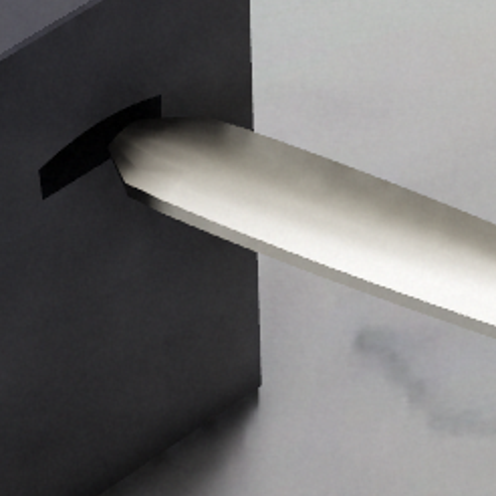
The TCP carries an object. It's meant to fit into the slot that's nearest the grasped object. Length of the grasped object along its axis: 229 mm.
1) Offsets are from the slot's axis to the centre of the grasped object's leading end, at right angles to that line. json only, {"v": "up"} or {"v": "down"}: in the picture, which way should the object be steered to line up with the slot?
{"v": "down"}

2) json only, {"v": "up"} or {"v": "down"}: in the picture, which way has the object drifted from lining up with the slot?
{"v": "up"}

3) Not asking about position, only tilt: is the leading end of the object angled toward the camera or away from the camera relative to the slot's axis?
Toward

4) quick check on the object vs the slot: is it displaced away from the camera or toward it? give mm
toward the camera, 2 mm

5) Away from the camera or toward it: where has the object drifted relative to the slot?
Toward it

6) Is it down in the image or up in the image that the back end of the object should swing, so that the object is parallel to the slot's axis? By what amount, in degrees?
6° down

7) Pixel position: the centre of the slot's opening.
[101, 142]

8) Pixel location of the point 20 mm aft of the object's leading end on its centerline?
[266, 192]

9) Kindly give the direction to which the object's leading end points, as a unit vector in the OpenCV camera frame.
[-0.83, -0.32, 0.45]

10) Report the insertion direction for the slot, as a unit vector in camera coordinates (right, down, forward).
[-0.73, -0.39, 0.56]

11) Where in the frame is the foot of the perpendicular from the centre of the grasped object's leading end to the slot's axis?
[123, 154]

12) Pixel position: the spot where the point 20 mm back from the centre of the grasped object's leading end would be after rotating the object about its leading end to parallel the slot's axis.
[248, 203]

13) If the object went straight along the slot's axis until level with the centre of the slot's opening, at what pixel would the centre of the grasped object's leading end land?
[101, 125]
